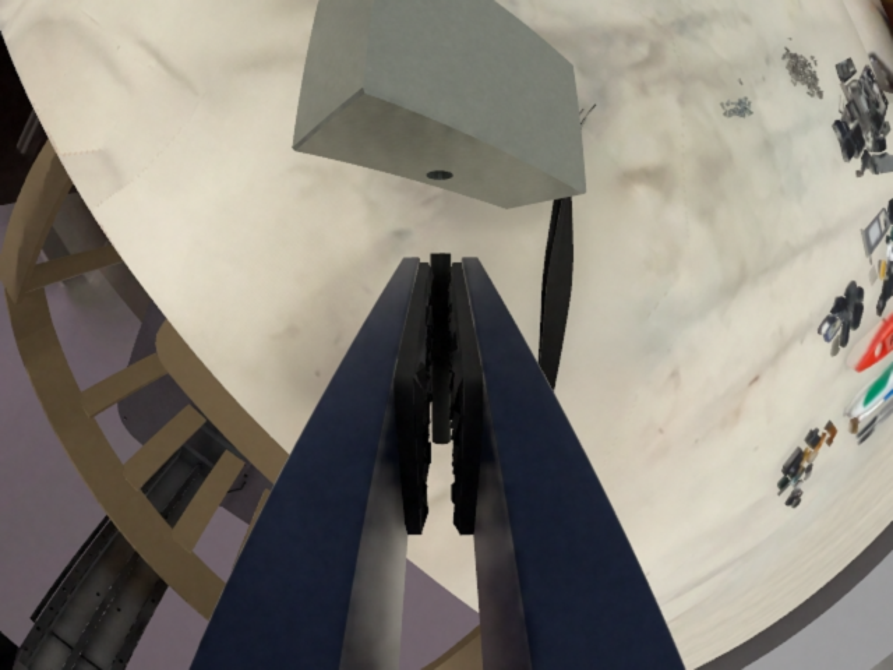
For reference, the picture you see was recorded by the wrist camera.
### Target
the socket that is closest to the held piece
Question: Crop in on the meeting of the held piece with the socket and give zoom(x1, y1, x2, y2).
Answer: zoom(310, 130, 570, 390)
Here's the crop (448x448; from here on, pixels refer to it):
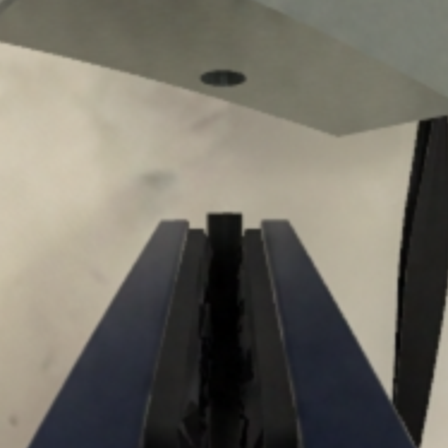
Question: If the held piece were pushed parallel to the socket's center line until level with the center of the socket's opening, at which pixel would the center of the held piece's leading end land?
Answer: (225, 100)
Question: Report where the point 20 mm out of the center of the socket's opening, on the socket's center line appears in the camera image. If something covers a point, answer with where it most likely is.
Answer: (221, 237)
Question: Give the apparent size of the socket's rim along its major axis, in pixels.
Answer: 46 px
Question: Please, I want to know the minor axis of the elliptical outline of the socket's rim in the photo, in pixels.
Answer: 16 px
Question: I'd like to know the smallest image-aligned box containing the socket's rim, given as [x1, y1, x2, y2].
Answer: [199, 70, 246, 86]
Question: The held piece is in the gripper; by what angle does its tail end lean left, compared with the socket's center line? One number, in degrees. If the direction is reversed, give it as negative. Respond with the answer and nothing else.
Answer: -1
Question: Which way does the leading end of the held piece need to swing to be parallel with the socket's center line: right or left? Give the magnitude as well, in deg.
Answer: Right, 1°
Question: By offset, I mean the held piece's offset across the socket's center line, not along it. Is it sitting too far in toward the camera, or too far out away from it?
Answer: Too far out away from it
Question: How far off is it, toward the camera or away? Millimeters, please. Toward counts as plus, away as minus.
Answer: -8.3 mm
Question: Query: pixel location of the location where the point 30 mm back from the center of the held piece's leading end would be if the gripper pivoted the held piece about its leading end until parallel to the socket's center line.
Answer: (222, 442)
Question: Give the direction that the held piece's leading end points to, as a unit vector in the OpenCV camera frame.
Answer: [0.00, -0.98, -0.17]
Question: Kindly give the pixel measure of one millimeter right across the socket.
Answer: 8.1
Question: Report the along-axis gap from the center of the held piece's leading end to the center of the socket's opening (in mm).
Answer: 15.7 mm
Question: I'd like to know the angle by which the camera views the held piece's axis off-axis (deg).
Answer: 88°
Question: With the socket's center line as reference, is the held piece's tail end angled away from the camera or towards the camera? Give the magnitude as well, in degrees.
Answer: Away, 8°
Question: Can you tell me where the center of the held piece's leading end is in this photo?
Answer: (224, 213)
